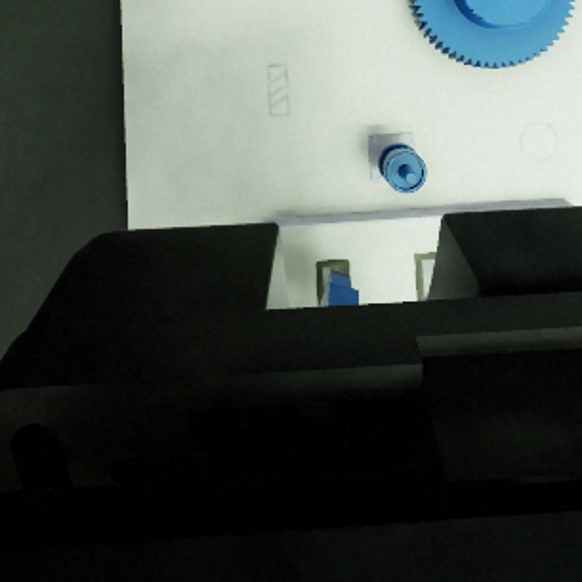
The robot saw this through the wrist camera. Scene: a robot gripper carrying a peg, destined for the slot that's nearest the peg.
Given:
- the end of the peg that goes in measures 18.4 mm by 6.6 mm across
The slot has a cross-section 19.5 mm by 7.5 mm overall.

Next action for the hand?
Swing the peg's rear end 8° towards the camera, pivoting on its leading end. Twist it 20° counterclockwise, as seen from its rear end. Move the peg 1 mm right and 5 mm away from the camera. Then push it straight in.

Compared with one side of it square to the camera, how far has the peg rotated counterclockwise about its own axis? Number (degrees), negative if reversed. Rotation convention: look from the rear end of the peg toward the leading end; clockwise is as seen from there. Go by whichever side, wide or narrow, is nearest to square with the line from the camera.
-21
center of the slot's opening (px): [334, 294]
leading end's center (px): [332, 297]
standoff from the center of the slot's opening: 12 mm
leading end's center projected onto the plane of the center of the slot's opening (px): [330, 281]
